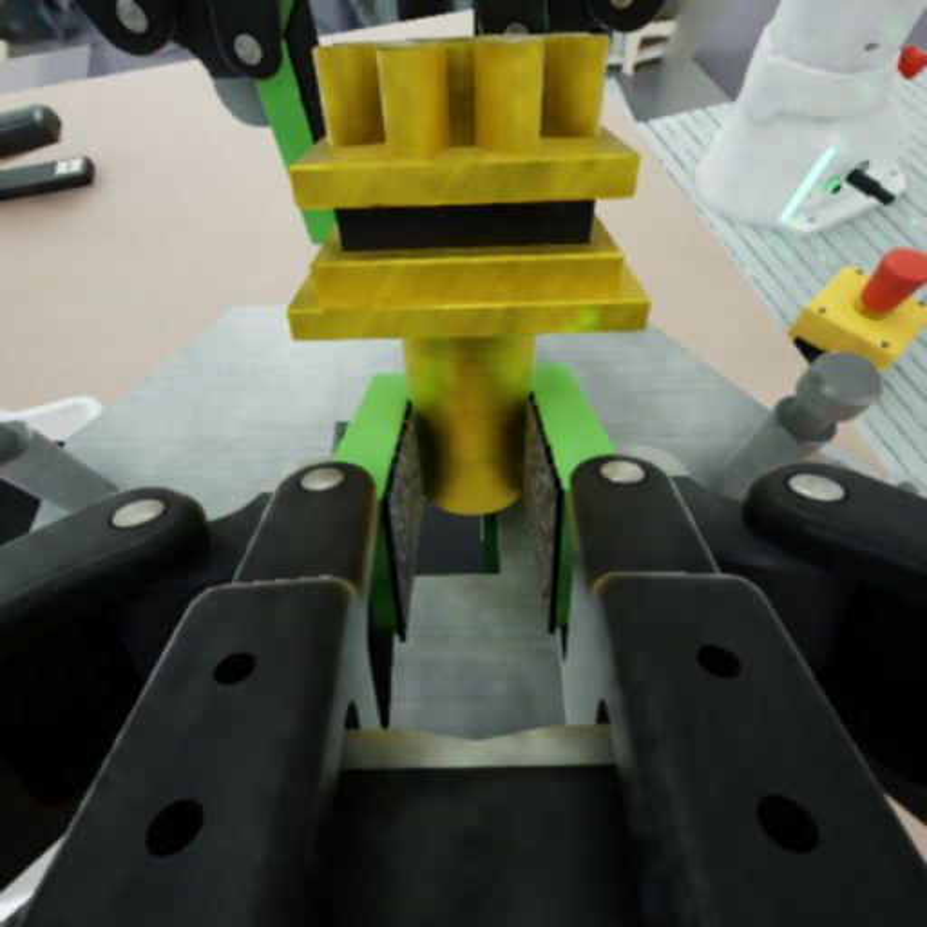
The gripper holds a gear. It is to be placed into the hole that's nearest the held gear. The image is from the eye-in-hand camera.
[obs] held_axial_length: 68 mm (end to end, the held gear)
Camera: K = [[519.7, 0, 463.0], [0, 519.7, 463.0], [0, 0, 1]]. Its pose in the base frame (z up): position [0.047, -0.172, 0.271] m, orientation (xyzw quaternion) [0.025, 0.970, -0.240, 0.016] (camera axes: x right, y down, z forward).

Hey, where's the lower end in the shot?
(472, 476)

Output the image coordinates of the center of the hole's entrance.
(411, 491)

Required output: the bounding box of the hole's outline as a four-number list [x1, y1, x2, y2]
[317, 417, 500, 577]

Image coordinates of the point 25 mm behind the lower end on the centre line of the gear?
(469, 366)

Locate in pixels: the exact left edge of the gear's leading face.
(417, 483)

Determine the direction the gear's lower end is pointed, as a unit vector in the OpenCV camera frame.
[0.03, 0.76, 0.65]

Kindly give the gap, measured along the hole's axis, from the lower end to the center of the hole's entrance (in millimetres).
7.3

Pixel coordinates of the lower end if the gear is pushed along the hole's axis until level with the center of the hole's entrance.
(473, 491)

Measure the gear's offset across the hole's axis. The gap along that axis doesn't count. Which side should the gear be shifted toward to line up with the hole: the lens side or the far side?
the far side

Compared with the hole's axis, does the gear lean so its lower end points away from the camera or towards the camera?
towards

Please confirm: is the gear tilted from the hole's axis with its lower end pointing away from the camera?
no

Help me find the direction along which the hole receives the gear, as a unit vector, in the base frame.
[0.00, 0.00, -1.00]

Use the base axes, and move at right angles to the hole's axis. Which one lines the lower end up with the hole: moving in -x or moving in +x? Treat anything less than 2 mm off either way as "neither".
+x

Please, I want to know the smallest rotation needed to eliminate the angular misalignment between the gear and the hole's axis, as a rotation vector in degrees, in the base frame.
[-22, 1, 0]
